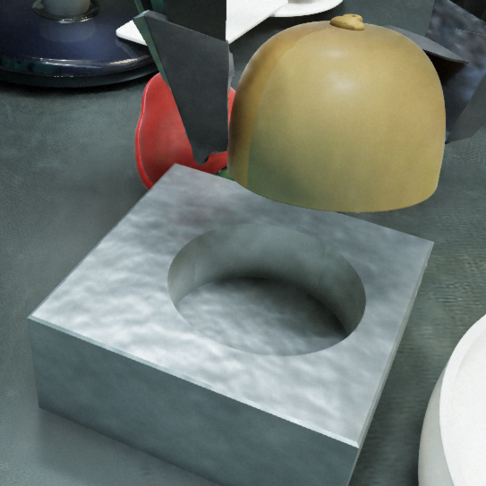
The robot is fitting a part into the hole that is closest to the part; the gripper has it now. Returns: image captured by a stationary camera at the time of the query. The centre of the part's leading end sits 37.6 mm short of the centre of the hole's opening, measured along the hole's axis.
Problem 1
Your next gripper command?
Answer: Swing the part's top 4° right and 11° closer to the camera, pivoting on its leading end. Move the part 10.3 mm left and 2.8 mm farther from the camera. Then push it straight in.
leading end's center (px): (330, 173)
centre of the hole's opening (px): (267, 283)
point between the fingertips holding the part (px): (326, 162)
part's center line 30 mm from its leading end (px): (347, 34)
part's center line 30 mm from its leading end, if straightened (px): (357, 44)
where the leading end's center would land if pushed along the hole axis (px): (305, 297)
